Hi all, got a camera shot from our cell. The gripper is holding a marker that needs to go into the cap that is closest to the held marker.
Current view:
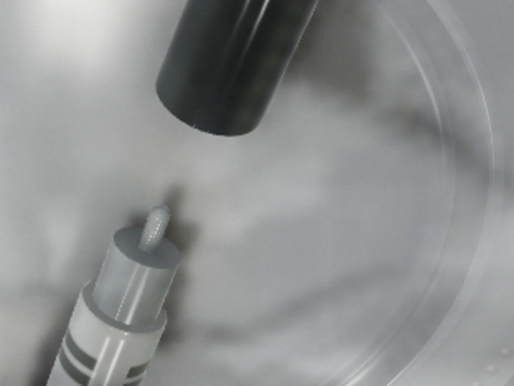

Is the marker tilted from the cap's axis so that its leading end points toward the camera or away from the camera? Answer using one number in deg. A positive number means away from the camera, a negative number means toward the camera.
15
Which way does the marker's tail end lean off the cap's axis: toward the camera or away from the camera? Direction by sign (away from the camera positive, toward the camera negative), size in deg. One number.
-15
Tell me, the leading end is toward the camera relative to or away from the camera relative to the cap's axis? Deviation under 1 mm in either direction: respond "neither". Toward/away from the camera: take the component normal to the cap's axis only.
Away
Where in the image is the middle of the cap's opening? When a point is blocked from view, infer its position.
(209, 98)
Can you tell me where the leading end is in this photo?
(163, 206)
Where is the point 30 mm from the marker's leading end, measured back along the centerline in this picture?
(104, 354)
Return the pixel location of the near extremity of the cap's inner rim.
(196, 128)
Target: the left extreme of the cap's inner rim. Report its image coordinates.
(158, 77)
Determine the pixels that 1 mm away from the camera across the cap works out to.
4.2
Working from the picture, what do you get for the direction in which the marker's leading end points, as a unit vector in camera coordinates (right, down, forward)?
[0.31, -0.86, -0.41]
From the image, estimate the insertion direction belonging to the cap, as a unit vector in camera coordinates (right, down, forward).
[0.28, -0.73, -0.62]
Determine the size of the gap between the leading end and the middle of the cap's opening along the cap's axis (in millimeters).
25.6 mm
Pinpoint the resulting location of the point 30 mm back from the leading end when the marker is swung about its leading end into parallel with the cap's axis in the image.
(112, 324)
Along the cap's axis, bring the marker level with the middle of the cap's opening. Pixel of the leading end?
(218, 77)
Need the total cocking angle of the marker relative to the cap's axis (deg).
15°
